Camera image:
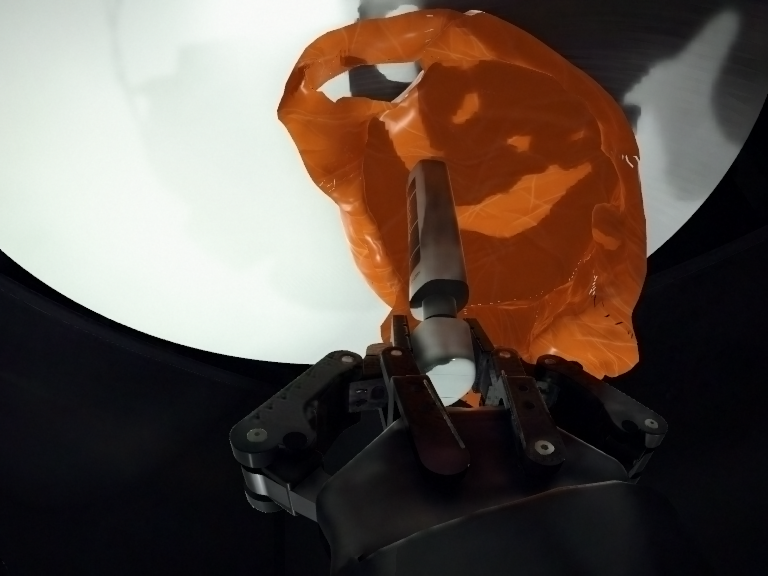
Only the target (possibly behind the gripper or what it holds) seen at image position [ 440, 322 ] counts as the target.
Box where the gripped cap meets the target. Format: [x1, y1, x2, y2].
[390, 240, 540, 390]
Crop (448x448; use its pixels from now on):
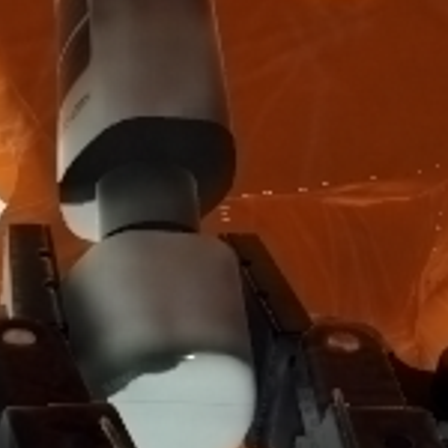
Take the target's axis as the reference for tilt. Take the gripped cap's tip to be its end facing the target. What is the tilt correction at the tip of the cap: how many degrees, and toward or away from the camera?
13° toward the camera
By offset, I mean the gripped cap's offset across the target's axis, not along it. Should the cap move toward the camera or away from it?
away
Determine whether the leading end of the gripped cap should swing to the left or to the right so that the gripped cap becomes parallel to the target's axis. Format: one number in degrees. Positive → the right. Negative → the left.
2
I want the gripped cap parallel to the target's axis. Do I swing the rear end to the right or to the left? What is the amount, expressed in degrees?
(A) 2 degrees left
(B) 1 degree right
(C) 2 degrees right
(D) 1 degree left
A
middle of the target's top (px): [150, 245]
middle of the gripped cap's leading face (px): [139, 322]
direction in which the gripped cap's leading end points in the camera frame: [0.02, -0.70, 0.71]
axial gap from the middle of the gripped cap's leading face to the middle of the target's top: 17 mm
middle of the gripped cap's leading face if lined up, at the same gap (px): [156, 339]
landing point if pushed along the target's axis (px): [133, 225]
